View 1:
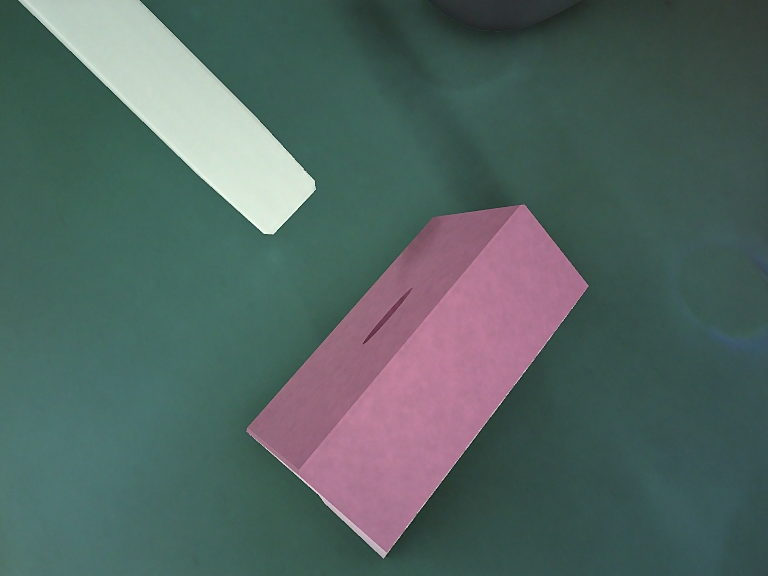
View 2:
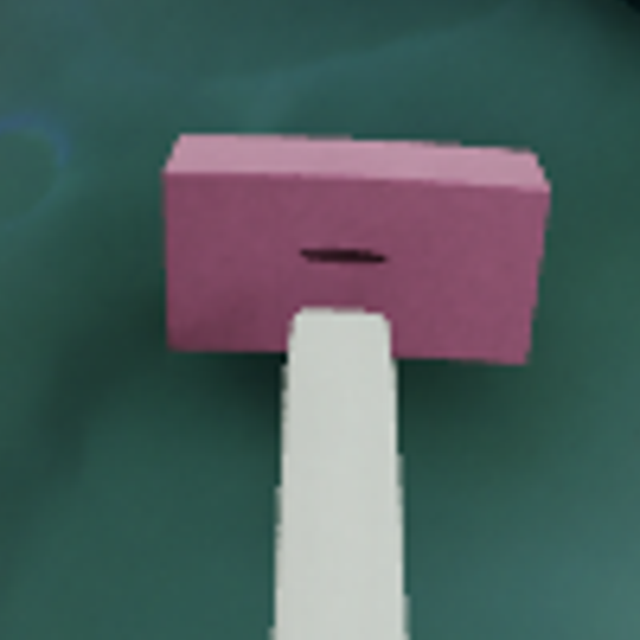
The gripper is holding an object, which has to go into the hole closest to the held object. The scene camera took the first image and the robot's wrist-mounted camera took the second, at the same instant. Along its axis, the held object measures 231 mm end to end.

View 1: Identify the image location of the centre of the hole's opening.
(388, 315)
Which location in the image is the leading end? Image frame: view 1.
(294, 211)
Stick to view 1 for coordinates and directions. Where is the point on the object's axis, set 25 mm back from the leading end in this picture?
(208, 127)
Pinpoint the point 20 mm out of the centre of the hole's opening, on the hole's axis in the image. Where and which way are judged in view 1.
(331, 255)
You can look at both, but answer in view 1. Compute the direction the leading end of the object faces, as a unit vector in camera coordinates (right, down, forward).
[0.69, 0.68, 0.24]
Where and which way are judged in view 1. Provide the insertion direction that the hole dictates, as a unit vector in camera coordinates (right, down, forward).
[0.64, 0.69, 0.33]
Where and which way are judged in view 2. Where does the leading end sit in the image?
(340, 313)
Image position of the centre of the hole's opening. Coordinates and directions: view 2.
(342, 256)
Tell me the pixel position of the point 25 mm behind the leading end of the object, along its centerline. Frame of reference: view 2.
(340, 386)
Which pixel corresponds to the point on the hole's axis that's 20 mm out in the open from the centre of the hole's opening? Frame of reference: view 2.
(342, 293)
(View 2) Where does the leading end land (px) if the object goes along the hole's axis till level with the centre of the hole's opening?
(341, 249)
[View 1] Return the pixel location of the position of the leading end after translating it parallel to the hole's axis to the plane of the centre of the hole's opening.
(391, 314)
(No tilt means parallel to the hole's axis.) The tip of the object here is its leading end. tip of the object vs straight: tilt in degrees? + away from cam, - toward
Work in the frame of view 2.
-5°
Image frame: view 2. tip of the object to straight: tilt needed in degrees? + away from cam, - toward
+5°
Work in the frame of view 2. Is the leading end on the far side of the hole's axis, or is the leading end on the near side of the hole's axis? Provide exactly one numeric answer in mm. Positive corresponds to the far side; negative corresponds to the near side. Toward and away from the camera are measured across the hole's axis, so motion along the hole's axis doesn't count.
-1.6
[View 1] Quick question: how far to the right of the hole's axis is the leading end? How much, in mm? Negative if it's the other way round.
0.8
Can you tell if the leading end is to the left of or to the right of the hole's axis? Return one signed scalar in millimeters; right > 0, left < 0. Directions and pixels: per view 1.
0.8
